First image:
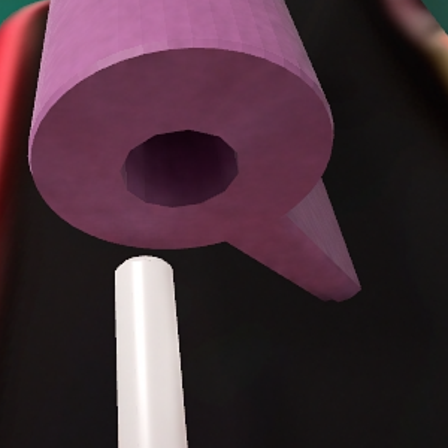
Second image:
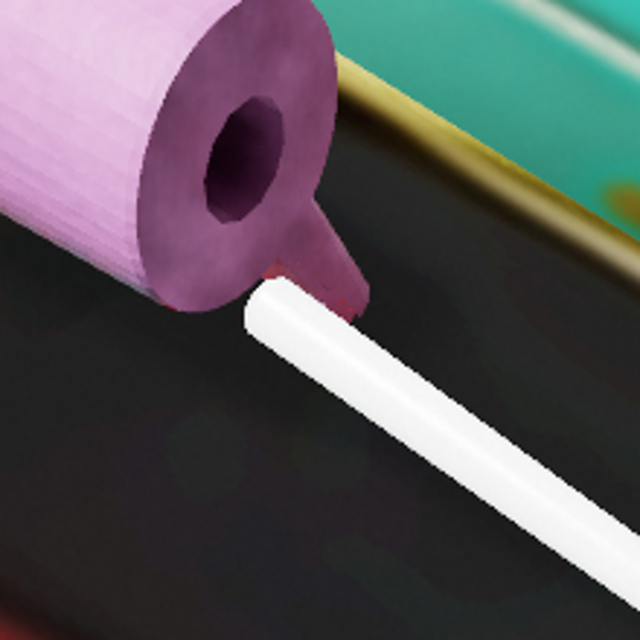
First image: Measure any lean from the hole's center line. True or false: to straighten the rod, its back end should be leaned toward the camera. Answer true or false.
true
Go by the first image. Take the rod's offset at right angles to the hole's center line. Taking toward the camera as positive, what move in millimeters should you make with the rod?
7 mm
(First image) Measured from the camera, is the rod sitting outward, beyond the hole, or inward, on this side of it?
Outward
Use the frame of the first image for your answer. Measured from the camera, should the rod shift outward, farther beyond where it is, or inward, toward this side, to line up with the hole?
Inward
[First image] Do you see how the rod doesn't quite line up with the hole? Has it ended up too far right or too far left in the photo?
It's ended up too far left.
